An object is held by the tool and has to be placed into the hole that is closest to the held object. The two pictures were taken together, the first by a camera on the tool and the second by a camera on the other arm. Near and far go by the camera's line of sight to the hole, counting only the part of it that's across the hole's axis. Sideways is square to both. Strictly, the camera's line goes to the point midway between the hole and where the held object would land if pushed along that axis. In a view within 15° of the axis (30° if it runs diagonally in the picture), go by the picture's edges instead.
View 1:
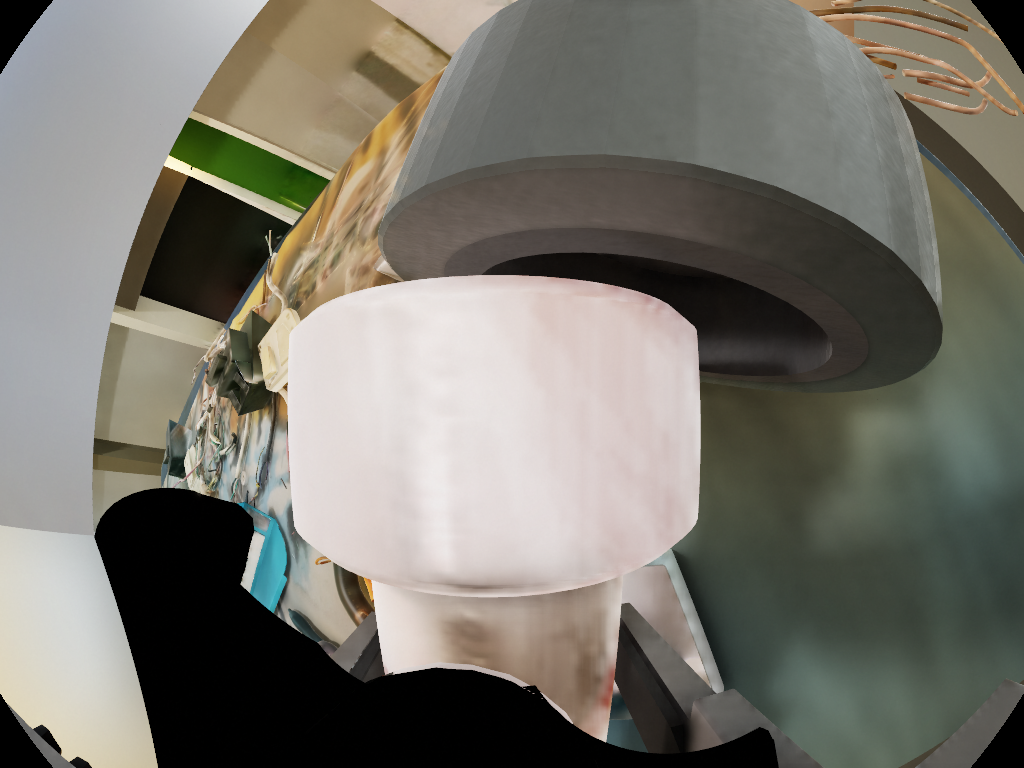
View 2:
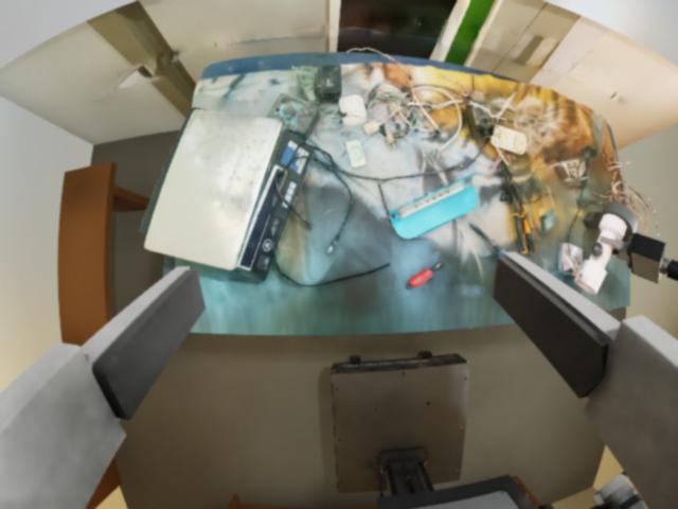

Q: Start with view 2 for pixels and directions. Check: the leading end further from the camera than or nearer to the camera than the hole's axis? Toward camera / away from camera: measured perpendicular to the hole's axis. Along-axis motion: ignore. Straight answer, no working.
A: nearer

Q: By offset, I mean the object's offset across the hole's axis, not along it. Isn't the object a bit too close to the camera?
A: Yes

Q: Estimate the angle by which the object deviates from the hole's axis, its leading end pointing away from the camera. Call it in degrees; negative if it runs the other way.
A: -13.3
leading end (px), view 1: (493,330)
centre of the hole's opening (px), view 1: (652,332)
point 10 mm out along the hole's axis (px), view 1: (643,378)
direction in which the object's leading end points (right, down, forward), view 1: [-0.01, -1.00, 0.05]
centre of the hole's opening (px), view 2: (615,226)
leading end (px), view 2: (615,221)
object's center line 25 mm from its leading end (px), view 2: (611,229)
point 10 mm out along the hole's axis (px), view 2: (613,229)
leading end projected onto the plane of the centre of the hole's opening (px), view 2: (616,219)
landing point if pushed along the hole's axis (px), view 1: (503,287)

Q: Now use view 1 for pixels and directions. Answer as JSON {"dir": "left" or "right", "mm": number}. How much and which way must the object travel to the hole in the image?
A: {"dir": "right", "mm": 30.6}

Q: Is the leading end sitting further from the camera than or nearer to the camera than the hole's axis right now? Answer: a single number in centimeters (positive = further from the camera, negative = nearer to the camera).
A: -0.84

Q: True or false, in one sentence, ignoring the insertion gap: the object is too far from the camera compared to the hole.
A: False, it is not too far from the camera.
